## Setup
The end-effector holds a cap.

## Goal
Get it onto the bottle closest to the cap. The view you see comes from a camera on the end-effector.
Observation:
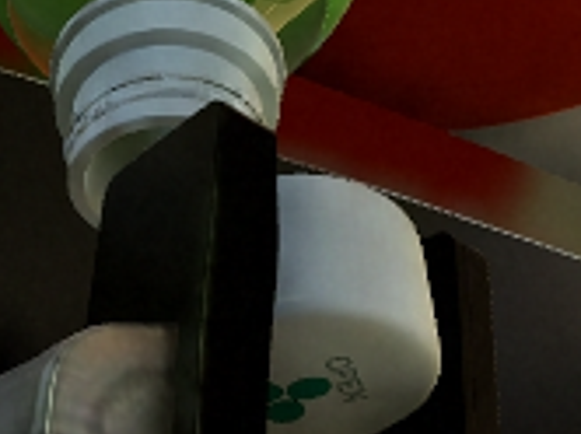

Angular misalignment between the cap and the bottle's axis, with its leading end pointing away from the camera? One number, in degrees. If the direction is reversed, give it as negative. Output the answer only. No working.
0
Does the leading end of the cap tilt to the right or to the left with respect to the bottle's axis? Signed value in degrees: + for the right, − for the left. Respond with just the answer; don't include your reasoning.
0
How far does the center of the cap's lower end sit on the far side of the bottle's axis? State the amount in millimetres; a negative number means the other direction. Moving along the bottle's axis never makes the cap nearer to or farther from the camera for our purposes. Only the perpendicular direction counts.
-3.3
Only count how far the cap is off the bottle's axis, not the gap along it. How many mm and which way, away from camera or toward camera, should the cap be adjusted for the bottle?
3.3 mm away from the camera.
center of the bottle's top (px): (166, 187)
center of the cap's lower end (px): (288, 259)
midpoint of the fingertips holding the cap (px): (305, 214)
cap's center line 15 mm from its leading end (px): (299, 371)
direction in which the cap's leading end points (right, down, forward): [-0.09, -0.80, 0.59]
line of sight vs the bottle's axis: 48°
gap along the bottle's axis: 14.9 mm
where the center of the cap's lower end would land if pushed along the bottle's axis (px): (279, 163)
